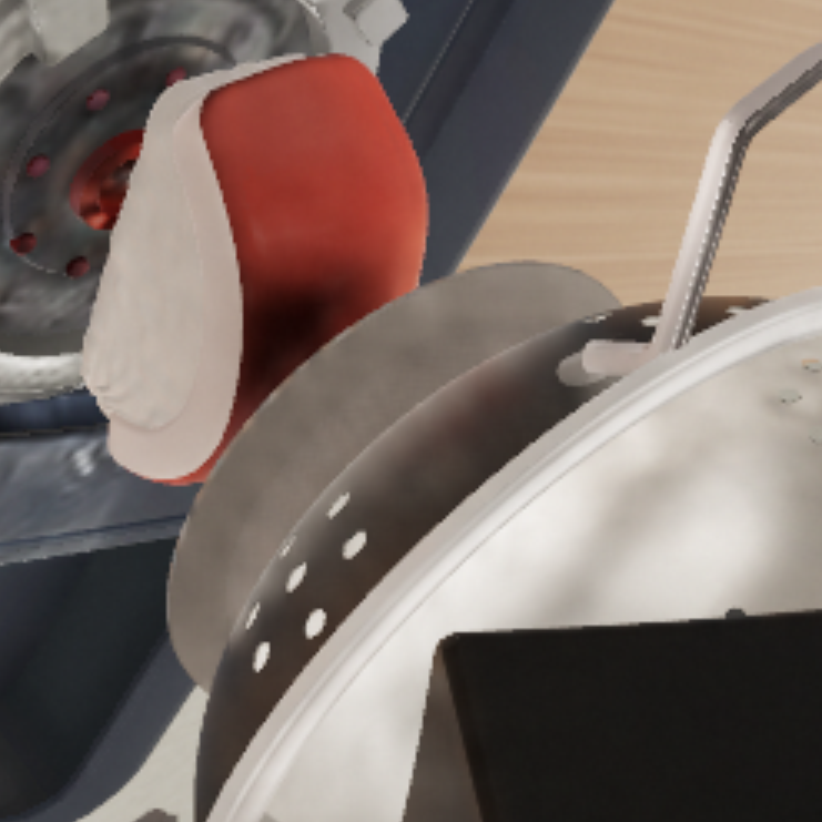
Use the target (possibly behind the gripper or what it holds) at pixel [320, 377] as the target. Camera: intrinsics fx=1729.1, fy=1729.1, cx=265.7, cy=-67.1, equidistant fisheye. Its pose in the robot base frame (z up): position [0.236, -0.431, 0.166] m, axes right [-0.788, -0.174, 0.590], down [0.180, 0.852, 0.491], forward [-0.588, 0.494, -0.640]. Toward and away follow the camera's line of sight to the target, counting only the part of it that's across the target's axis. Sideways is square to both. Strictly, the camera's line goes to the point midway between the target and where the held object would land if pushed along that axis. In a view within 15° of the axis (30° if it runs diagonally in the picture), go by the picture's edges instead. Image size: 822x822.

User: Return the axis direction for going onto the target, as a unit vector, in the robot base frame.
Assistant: [0.00, 0.00, -1.00]
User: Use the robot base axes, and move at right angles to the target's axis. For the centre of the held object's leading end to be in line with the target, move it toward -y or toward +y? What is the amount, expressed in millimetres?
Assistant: 2 mm +y
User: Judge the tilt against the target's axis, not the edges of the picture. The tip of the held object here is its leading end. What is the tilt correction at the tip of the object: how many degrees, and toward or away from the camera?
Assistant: 11° toward the camera
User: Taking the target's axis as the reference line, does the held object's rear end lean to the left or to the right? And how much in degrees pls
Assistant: 0°
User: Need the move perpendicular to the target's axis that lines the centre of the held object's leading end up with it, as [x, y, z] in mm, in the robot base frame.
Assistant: [-3.7, 1.6, 0.0]
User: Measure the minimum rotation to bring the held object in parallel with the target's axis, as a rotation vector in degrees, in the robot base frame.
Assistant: [-9, -7, 0]
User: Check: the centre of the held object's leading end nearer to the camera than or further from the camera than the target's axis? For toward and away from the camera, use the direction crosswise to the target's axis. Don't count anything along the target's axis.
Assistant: Nearer
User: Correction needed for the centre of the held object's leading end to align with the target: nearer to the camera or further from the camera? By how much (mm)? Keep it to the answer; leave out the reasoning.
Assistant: 4 mm further
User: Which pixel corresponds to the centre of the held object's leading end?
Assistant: (416, 500)
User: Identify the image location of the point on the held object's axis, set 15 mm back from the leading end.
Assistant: (500, 587)
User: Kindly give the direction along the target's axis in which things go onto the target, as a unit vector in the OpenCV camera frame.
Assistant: [-0.59, -0.49, 0.64]
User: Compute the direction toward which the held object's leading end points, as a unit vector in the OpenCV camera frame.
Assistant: [-0.51, -0.37, 0.78]
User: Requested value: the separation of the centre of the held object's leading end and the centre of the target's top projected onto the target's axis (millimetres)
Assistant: 21
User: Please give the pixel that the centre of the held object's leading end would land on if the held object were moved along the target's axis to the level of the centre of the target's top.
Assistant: (297, 377)
